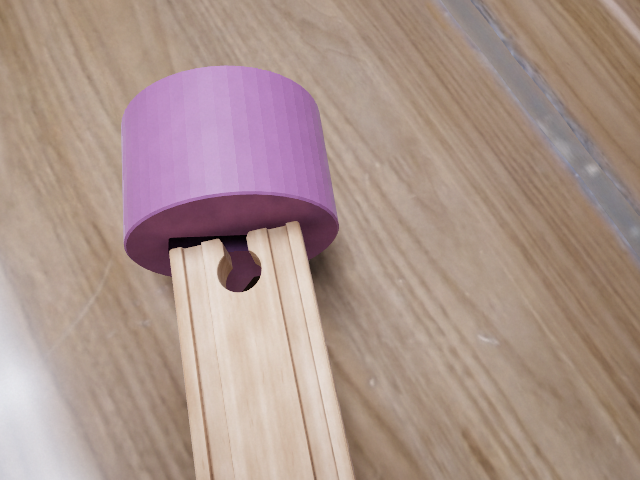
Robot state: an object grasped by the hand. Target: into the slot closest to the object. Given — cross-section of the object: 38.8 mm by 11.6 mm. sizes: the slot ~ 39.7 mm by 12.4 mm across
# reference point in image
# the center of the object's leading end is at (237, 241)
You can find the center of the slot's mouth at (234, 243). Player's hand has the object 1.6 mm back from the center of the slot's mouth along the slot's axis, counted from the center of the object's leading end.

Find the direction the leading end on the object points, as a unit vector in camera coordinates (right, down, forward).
[-0.21, -0.89, 0.40]
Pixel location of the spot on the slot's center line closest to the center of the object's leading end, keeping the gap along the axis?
(235, 248)
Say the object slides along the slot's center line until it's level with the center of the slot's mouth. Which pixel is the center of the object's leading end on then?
(236, 236)
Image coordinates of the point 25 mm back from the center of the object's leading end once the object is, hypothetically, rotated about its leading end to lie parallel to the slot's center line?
(245, 322)
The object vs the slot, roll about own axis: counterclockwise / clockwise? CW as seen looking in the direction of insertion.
Counterclockwise
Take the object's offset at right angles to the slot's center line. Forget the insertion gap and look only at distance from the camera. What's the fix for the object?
Move it away from the camera.
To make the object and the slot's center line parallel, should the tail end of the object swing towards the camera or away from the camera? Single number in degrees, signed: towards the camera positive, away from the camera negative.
-1
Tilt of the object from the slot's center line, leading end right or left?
Left
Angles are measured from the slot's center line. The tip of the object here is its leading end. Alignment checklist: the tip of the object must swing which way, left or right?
right
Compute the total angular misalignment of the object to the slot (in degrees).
4
